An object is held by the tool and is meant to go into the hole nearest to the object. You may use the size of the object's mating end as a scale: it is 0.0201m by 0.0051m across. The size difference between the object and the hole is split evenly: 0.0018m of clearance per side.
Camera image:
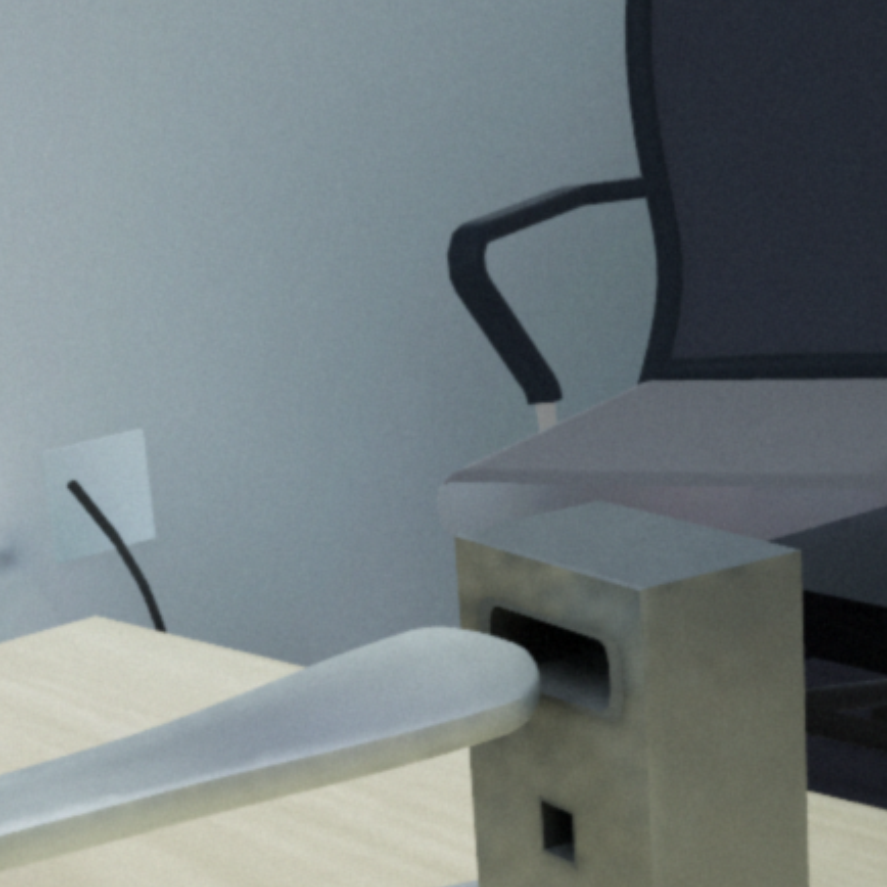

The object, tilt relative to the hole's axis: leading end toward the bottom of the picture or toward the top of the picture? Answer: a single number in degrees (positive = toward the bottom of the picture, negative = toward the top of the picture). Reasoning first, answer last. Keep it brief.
Leading end at [525, 661]
50 mm back along its center line: [132, 782]
If it were straight, that would be at [131, 761]
The difference has a component of 20.7 px toward the bottom of the picture
At about 9.46 px/mm, that's 20.7 / 9.46 = 2.2 mm
Its back end leans asin(2.2 / 50) = 3° that way, so its leading end points toward the top of the picture
=> -3
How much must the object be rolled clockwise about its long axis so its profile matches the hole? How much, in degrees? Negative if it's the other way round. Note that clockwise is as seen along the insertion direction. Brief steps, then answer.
Across its leading end, its midline runs from [525, 673] to [526, 648]
Matched to the hole, that would run from [527, 675] to [524, 647]
So it's rolled about 14° clockwise
=> -14
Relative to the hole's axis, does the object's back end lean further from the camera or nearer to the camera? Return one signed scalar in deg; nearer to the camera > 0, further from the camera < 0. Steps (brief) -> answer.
Leading end at [525, 661]
50 mm back along its center line: [132, 782]
If it were straight, that would be at [131, 761]
The difference has a component of 4.6 px further from the camera
At about 3.55 px/mm, that's 4.6 / 3.55 = 1.3 mm
Its back end leans asin(1.3 / 50) = 1° that way, so its leading end points nearer to the camera
=> -1
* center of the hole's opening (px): [548, 658]
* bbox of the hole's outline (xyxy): [488, 603, 611, 718]
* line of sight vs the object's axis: 60°
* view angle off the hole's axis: 58°
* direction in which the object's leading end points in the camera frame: [0.88, -0.27, 0.38]
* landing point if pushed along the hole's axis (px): [549, 655]
